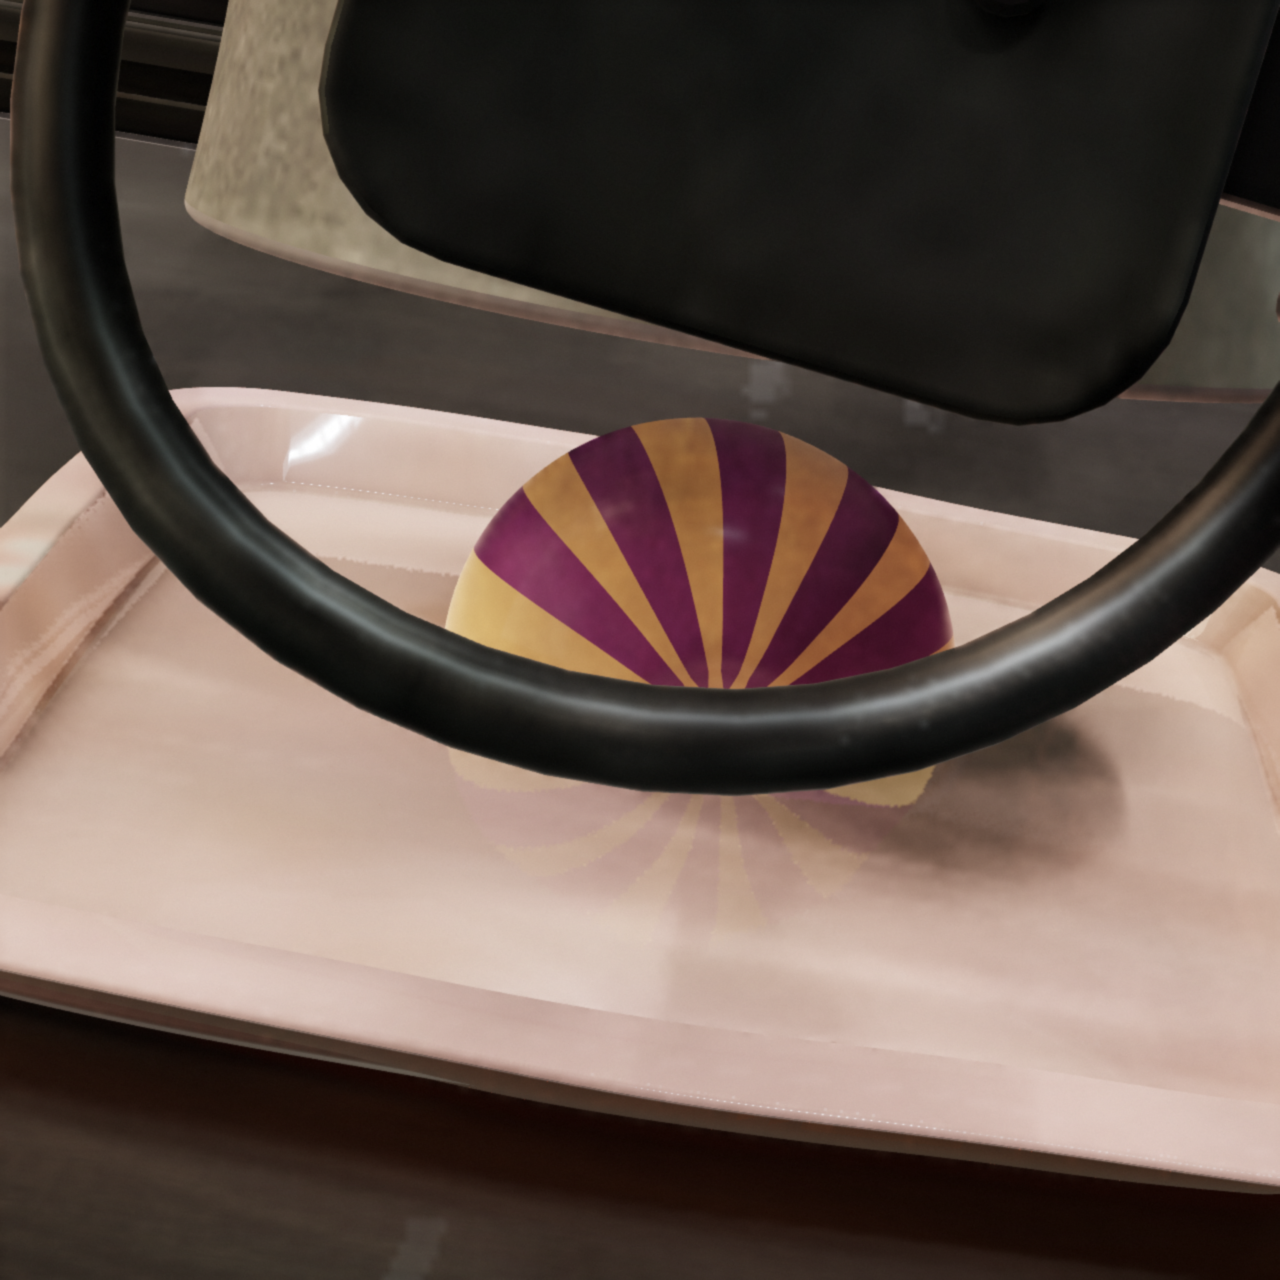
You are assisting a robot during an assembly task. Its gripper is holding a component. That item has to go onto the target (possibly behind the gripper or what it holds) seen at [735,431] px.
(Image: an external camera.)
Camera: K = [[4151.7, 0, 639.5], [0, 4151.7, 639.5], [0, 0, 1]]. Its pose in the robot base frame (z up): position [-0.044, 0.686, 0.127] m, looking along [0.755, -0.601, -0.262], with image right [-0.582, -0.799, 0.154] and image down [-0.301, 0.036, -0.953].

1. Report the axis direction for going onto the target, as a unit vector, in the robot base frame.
[0.00, 0.00, -1.00]
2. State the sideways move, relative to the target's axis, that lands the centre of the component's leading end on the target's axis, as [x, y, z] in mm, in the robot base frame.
[4.9, -3.6, 0.0]
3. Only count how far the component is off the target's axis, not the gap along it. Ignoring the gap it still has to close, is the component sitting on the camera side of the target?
Yes
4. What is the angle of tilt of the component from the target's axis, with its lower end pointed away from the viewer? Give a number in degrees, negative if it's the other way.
-5
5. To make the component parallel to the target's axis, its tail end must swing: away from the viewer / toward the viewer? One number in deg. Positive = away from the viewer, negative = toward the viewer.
-5
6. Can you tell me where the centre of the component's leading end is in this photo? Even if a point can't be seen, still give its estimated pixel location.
(759, 300)
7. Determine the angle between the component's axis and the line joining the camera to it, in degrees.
84 degrees
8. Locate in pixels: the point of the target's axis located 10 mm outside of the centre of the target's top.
(749, 342)
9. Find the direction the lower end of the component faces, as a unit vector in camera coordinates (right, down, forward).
[-0.15, 0.97, 0.18]
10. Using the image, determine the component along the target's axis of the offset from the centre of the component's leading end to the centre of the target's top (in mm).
15.8 mm
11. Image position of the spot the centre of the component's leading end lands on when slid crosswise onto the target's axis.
(758, 290)
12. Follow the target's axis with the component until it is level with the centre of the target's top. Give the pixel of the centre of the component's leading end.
(736, 444)
